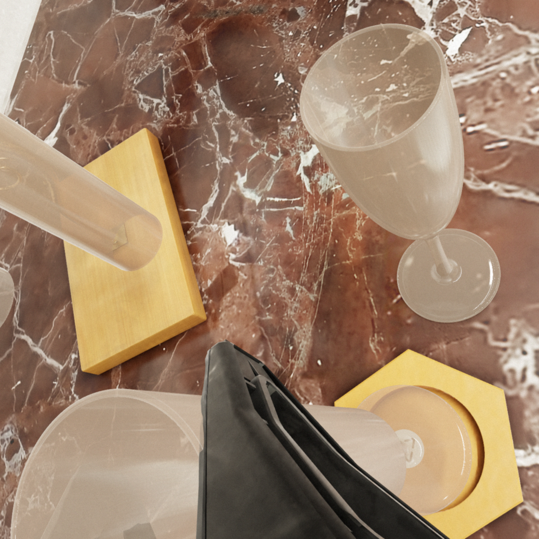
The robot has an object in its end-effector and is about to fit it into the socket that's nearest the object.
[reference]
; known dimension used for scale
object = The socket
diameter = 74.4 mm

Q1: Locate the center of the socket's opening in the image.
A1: (419, 446)

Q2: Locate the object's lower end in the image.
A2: (405, 448)

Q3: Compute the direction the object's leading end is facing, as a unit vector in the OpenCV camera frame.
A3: [0.43, 0.25, 0.87]

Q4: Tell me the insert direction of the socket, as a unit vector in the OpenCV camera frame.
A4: [0.42, 0.32, 0.85]

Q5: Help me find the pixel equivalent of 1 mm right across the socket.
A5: 1.7

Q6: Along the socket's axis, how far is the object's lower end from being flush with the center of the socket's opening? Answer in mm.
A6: Unclear when looking along the axis: roughly 1 to 37 mm. A look from the side would help.

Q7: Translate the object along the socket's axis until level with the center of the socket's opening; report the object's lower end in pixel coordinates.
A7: (415, 449)

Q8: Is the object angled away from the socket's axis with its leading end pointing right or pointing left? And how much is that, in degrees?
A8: Right, 1 degree

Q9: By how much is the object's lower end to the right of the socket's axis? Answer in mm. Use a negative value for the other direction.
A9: -2.7

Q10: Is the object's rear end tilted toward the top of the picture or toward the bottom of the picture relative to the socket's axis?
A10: Down

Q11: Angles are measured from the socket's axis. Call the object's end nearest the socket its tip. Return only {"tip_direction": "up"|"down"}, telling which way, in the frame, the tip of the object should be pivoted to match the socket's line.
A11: {"tip_direction": "down"}
